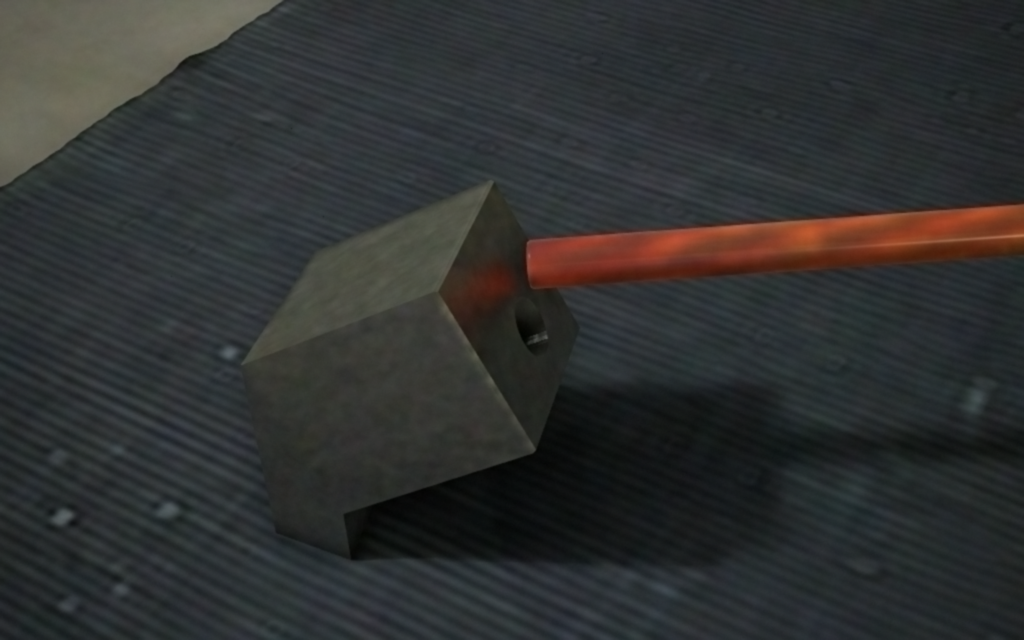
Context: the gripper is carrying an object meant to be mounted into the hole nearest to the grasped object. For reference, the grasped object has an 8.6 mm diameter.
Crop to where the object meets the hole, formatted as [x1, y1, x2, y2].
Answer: [420, 90, 710, 380]
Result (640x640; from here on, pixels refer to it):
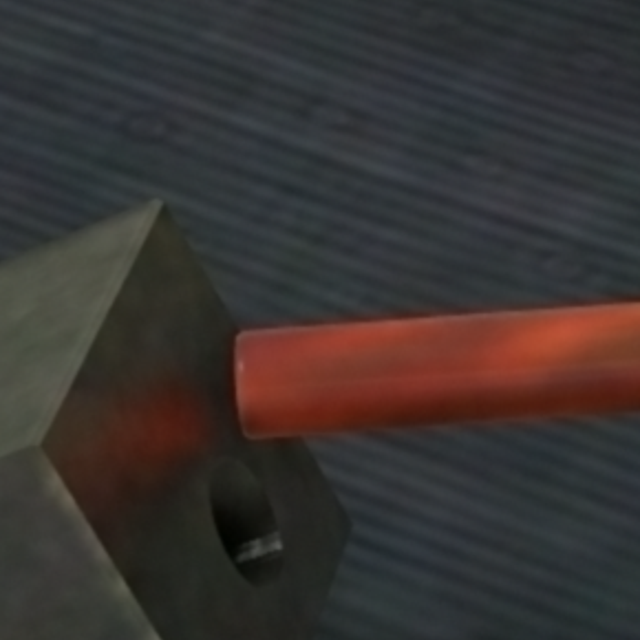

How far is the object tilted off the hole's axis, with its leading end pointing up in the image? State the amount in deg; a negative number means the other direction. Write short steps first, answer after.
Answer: Leading end at (241, 385)
20 mm back along its center line: (492, 367)
If it were straight, that would be at (462, 302)
The difference has a component of 71.4 px down in the image
At about 12.79 px/mm, that's 71.4 / 12.79 = 5.6 mm
Its tail end leans asin(5.6 / 20) = 16° that way, so its leading end points up in the image
=> 16

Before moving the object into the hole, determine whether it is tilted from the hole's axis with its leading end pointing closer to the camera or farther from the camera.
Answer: Closer
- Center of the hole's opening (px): (246, 522)
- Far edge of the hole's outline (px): (273, 511)
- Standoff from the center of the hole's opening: 3.9 mm
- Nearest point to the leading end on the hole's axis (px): (287, 507)
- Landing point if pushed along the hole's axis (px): (200, 400)
